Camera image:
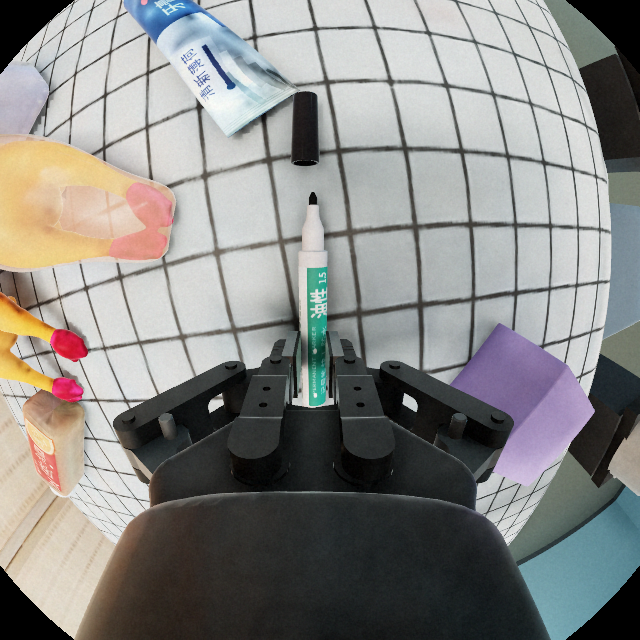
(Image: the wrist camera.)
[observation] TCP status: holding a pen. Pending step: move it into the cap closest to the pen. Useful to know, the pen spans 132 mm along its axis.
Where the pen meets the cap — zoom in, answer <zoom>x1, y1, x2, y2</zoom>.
<zoom>270, 150, 380, 260</zoom>
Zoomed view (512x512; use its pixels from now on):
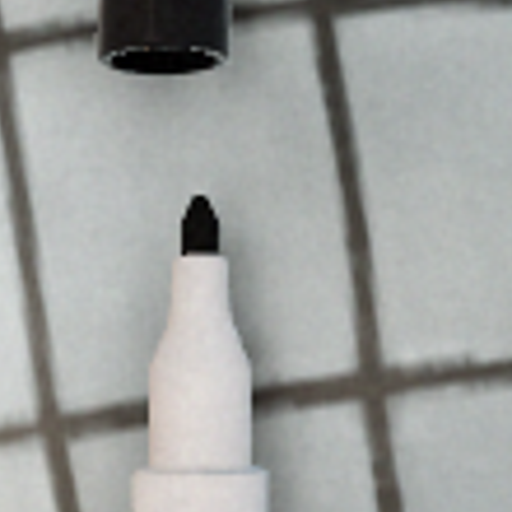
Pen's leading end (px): [200, 196]
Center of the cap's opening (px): [163, 61]
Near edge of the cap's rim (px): [163, 48]
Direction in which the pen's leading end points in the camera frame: [0.00, -0.96, -0.29]
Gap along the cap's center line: 16.1 mm
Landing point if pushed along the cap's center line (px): [199, 61]
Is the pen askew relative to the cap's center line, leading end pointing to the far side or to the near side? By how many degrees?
1.0 degrees to the far side
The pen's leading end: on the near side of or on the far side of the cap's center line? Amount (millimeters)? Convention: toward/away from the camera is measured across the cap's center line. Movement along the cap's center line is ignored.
Unclear from this view: somewhere between 4.0 mm to the near side and 6.0 mm to the far side. A closer look or another angle would help.
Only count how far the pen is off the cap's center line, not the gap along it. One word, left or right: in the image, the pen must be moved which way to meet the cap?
left
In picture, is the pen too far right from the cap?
Yes
